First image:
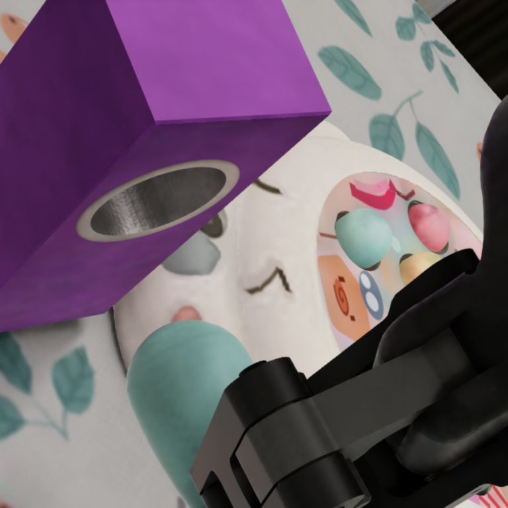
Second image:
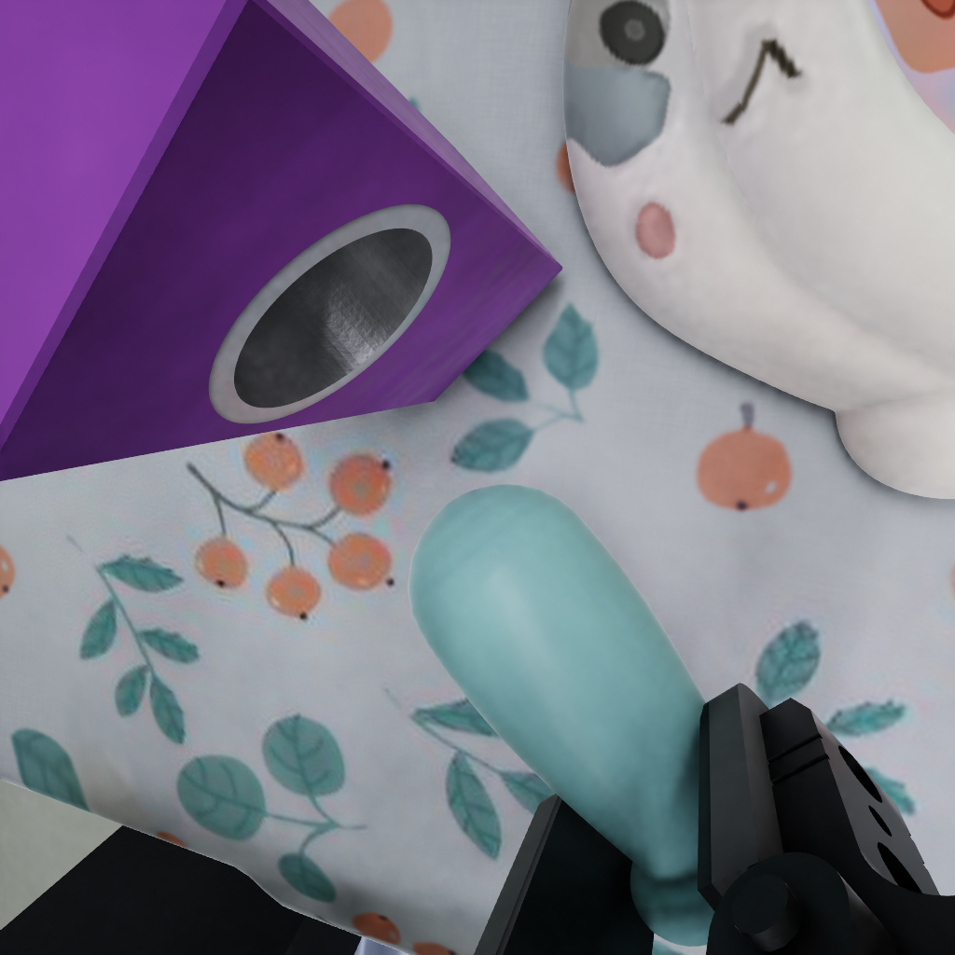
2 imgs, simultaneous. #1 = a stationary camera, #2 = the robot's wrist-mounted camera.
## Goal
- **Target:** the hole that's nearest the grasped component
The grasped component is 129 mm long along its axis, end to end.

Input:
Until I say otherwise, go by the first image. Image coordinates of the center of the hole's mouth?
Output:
[159, 202]
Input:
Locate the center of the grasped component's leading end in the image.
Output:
[163, 329]
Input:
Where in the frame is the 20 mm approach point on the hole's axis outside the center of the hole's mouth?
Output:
[186, 269]
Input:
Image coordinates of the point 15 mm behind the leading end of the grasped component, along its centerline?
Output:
[189, 379]
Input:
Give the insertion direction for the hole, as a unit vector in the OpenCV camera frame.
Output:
[-0.37, -0.89, 0.27]
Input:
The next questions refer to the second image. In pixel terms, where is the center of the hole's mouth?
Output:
[340, 326]
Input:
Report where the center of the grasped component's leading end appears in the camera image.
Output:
[447, 505]
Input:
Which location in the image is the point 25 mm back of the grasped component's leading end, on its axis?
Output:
[537, 621]
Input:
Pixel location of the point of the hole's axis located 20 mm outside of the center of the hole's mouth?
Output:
[419, 418]
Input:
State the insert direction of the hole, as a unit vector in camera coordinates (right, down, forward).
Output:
[-0.65, -0.76, 0.06]
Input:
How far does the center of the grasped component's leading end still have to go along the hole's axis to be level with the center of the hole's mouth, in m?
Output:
0.0330 m
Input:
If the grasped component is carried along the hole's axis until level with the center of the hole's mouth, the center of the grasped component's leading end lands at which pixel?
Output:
[328, 366]
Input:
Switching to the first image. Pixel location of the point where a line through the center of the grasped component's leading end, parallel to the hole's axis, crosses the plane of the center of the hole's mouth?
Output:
[119, 216]
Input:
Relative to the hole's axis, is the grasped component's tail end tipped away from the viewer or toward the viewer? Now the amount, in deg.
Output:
6° toward
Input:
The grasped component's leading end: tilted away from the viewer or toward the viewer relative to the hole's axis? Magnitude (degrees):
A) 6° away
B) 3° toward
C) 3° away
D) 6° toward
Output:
A
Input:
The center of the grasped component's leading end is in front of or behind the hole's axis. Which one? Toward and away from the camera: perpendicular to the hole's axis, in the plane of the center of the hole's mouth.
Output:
in front
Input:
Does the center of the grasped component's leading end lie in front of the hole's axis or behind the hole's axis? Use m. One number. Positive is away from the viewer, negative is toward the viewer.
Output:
-0.0011
